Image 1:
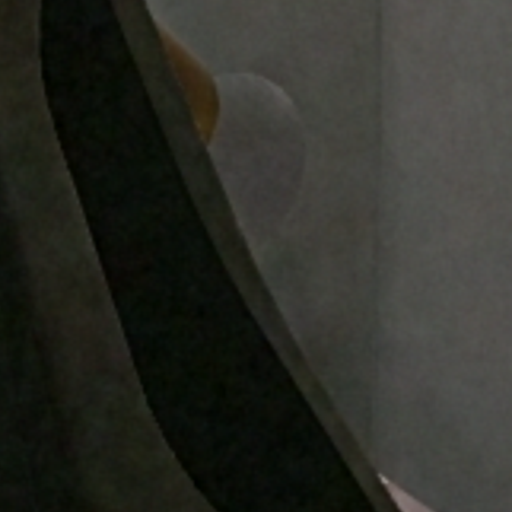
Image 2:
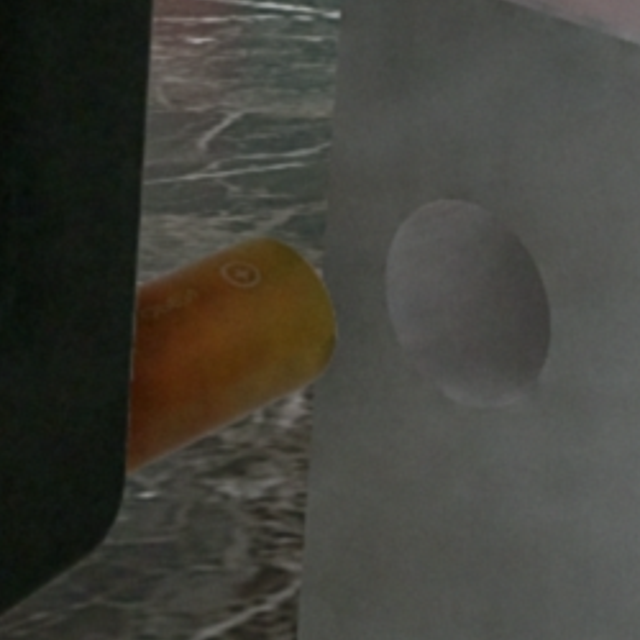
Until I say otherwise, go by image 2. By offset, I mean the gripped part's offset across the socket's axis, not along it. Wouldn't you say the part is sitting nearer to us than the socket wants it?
No
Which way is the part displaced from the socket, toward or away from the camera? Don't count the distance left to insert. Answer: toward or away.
away
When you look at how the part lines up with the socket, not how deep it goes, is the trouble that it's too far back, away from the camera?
Yes
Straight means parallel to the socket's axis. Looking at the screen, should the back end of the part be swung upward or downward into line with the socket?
upward
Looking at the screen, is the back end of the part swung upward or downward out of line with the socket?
downward
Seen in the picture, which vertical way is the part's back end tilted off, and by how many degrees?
Down, 3.1°
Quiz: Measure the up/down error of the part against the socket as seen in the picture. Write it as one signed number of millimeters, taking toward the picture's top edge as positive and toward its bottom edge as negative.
+4.1 mm
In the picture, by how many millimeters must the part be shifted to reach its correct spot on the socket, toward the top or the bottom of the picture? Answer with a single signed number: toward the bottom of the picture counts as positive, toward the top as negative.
+4.1 mm
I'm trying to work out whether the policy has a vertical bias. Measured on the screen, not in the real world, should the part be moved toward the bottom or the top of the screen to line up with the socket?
Bottom
